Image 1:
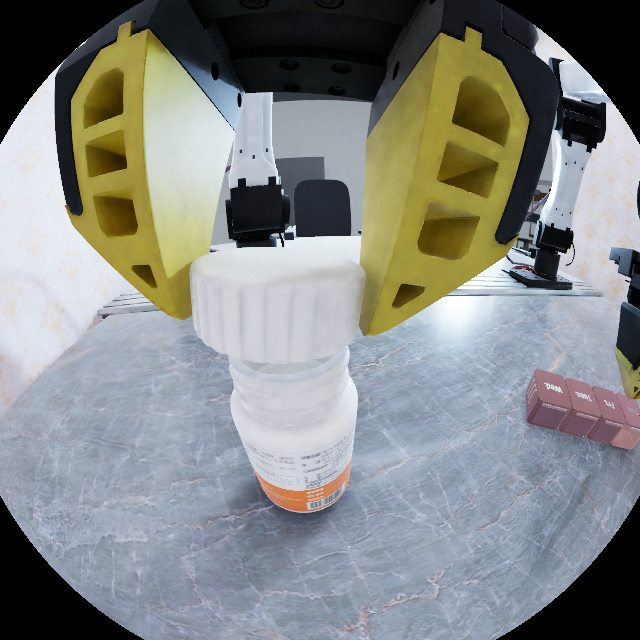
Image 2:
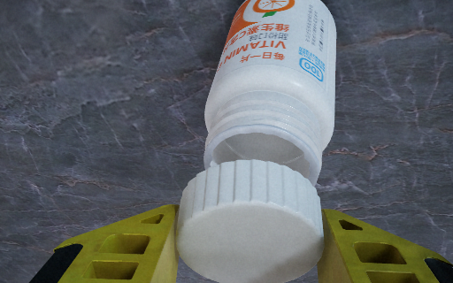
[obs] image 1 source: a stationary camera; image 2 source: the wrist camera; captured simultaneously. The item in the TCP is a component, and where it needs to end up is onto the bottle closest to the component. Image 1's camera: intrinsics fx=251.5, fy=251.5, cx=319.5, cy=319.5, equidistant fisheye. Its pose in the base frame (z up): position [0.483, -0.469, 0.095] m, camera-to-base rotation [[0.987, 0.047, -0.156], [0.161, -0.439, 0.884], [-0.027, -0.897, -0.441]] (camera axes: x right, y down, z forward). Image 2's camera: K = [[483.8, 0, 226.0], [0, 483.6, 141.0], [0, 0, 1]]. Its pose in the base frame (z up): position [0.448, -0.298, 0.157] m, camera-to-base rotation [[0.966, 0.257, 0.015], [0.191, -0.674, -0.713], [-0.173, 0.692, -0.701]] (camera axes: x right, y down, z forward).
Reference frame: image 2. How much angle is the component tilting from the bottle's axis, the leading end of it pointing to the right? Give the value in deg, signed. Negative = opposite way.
-7
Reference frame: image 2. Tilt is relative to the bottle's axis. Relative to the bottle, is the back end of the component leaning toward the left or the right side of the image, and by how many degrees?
Toward the right side, 7 degrees
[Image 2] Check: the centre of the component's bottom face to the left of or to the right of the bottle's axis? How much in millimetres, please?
left, 1 mm
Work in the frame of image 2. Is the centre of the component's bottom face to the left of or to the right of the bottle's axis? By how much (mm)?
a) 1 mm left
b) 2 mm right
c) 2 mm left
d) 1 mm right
a
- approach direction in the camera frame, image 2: [0.17, -0.69, 0.70]
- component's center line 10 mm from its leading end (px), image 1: (277, 279)
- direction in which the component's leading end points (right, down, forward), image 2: [0.05, -0.69, 0.73]
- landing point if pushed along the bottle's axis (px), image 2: (254, 181)
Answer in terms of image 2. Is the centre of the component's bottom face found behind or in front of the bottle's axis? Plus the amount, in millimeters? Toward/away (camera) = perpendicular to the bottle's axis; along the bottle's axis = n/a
behind, 6 mm
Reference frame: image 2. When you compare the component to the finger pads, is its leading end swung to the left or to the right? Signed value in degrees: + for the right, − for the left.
0
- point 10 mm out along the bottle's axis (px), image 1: (283, 310)
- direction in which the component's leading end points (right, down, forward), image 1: [-0.10, 0.90, 0.41]
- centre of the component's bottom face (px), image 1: (276, 316)
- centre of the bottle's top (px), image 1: (286, 341)
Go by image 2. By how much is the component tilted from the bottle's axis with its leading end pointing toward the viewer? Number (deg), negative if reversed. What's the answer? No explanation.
-2
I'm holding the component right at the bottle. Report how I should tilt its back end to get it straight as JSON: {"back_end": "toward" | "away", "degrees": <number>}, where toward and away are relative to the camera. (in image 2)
{"back_end": "away", "degrees": 2}
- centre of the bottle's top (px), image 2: (259, 169)
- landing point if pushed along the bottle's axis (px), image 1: (280, 352)
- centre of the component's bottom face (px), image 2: (250, 208)
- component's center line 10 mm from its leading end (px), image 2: (249, 235)
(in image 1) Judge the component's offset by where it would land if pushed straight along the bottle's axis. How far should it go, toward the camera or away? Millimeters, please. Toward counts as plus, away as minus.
-5 mm
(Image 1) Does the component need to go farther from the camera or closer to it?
Farther from the camera, by 5 mm.
